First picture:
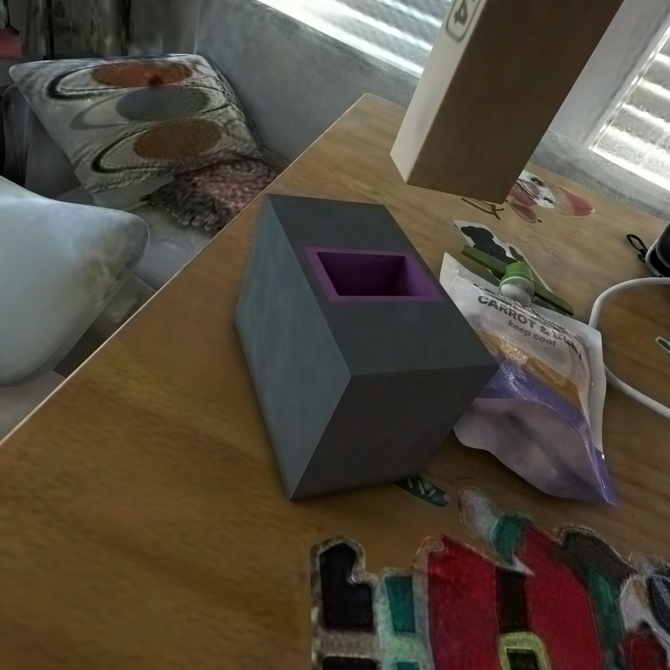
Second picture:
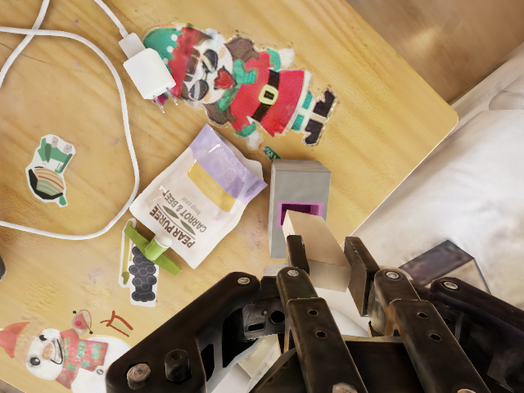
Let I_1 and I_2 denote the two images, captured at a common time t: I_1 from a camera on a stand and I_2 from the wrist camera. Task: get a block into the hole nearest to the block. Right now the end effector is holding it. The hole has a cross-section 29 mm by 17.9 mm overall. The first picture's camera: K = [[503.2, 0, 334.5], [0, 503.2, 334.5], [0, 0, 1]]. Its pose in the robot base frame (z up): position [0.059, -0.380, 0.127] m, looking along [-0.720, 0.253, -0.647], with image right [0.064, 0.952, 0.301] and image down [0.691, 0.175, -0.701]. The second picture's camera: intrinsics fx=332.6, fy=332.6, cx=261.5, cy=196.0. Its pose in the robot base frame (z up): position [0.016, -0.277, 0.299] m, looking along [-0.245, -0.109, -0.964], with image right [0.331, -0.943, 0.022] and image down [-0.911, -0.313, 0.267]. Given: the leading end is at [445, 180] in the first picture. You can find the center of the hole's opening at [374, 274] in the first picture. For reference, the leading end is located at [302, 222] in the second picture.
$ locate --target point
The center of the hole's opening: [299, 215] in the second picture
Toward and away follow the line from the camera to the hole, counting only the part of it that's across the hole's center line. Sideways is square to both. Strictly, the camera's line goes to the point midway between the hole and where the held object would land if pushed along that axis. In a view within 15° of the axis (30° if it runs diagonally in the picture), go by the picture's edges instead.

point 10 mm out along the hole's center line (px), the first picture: [388, 244]
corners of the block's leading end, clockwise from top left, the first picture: [389, 154], [480, 175], [502, 205], [405, 185]
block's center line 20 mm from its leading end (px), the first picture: [489, 90]
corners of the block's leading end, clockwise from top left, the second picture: [286, 209], [322, 216], [317, 234], [282, 228]
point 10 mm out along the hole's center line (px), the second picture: [301, 219]
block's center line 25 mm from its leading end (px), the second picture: [307, 236]
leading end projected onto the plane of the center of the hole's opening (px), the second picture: [296, 208]
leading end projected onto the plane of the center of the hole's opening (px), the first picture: [392, 288]

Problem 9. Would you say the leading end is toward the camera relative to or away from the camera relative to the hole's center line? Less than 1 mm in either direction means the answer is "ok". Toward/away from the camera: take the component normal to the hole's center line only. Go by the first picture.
toward

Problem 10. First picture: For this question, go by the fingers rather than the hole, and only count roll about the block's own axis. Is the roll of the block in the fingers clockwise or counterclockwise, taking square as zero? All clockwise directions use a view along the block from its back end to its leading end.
clockwise

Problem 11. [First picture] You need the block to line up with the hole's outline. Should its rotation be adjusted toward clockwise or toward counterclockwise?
It should be adjusted toward counterclockwise.
